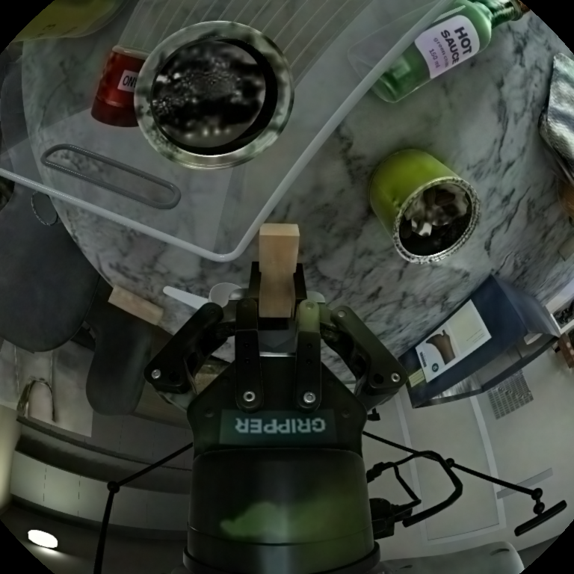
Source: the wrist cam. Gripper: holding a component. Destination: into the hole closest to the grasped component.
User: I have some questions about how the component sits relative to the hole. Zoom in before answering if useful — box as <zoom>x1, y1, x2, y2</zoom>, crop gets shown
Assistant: <zoom>200, 200, 360, 360</zoom>
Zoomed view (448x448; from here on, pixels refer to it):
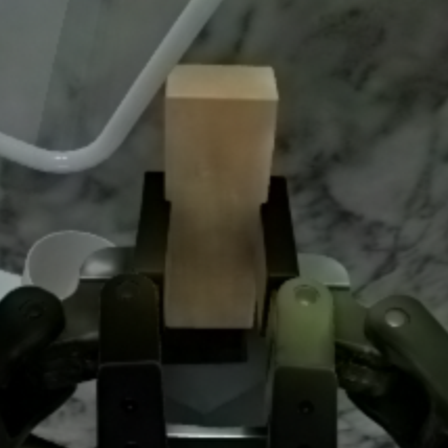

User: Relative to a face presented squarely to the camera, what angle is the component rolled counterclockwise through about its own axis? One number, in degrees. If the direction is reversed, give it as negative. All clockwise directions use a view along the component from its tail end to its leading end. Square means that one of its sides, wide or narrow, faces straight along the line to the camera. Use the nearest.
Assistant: +3.4

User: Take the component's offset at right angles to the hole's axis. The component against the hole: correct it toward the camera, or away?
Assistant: toward the camera

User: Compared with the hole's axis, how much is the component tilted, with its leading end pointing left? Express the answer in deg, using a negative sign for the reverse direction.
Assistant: +0.7

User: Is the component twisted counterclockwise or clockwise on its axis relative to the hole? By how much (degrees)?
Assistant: 1.3 degrees clockwise

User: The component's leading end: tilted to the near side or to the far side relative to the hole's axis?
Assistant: Near side
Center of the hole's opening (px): (200, 339)
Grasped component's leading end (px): (208, 309)
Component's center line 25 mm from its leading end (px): (212, 246)
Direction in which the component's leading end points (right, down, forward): [-0.07, 0.73, 0.68]
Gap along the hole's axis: 11 mm
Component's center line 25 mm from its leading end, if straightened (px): (210, 252)
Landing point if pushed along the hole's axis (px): (208, 331)
